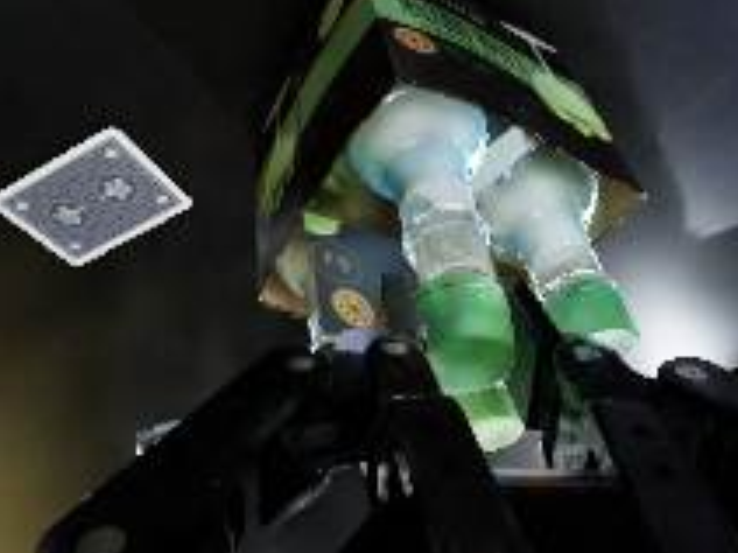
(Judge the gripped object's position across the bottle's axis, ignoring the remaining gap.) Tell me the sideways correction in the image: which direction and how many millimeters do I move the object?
Right, 2.0 mm
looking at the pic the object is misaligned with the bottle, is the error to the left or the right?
to the left
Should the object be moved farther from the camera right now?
Yes
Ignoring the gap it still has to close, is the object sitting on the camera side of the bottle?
Yes
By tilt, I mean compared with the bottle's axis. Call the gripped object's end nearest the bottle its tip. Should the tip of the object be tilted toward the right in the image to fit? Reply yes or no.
no
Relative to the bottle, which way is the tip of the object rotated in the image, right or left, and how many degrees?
Right, 6 degrees
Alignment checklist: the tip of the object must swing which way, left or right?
left
